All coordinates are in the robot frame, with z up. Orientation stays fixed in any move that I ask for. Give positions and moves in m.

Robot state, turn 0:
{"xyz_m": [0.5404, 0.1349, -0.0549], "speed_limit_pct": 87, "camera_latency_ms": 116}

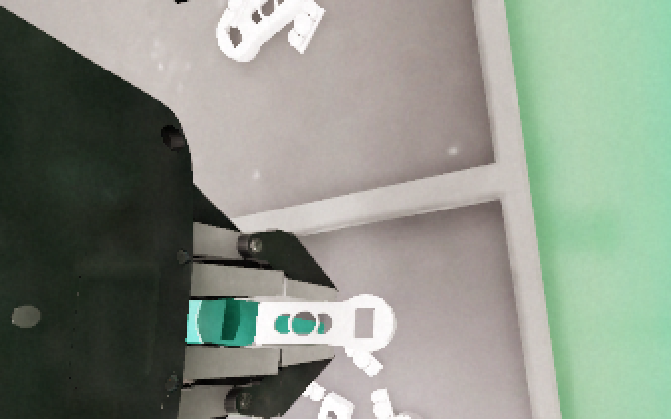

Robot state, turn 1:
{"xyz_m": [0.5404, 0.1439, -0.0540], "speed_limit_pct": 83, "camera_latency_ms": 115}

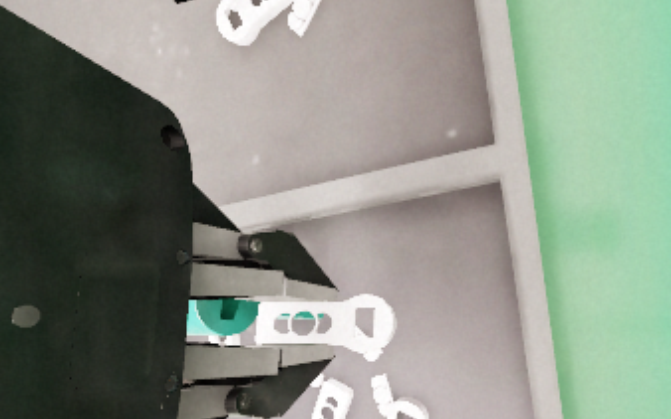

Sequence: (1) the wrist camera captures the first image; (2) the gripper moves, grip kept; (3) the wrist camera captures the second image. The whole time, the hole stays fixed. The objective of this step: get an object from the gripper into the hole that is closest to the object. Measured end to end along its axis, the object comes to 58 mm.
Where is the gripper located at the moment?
[0.5404, 0.1439, -0.0540]
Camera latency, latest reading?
115 ms
